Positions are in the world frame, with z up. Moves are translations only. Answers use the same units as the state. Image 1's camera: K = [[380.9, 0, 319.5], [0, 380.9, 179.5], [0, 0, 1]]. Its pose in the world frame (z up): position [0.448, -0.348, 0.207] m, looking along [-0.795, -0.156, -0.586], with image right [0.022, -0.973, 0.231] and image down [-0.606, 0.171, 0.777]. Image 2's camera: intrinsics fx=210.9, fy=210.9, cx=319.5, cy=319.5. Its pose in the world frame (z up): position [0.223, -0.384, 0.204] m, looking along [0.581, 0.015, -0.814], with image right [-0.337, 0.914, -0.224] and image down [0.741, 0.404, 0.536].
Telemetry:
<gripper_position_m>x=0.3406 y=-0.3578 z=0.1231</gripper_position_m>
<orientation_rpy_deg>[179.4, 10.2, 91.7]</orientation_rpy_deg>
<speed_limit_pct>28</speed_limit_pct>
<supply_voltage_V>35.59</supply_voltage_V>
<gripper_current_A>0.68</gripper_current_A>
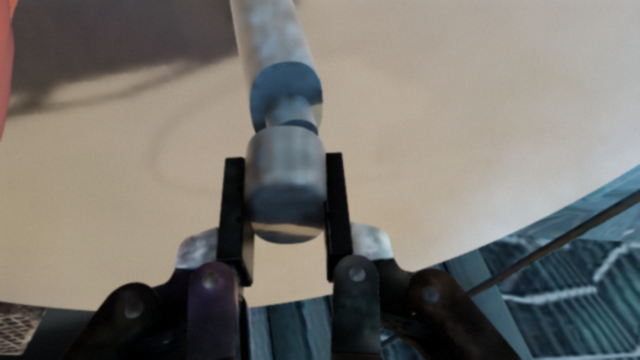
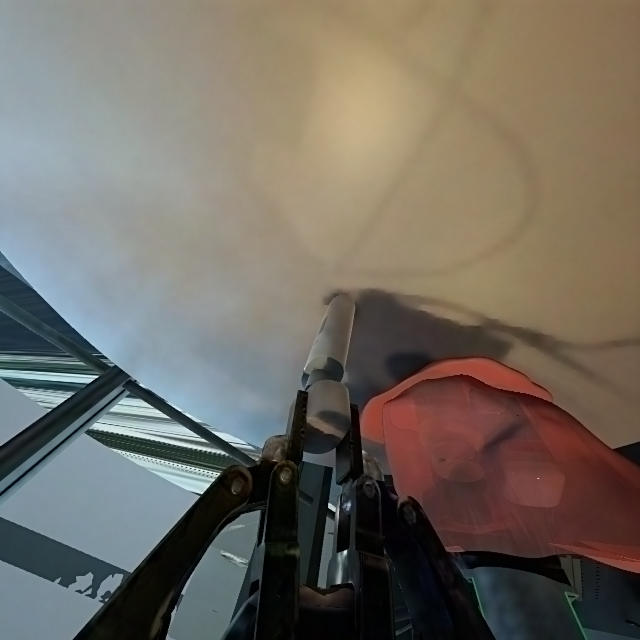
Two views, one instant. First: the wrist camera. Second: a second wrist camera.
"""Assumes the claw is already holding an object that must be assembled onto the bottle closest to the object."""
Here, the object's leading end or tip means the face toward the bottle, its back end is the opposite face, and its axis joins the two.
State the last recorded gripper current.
0.68 A
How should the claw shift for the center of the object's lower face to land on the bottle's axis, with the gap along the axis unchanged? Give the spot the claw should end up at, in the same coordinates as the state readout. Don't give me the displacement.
x=0.3450 y=-0.3622 z=0.1231
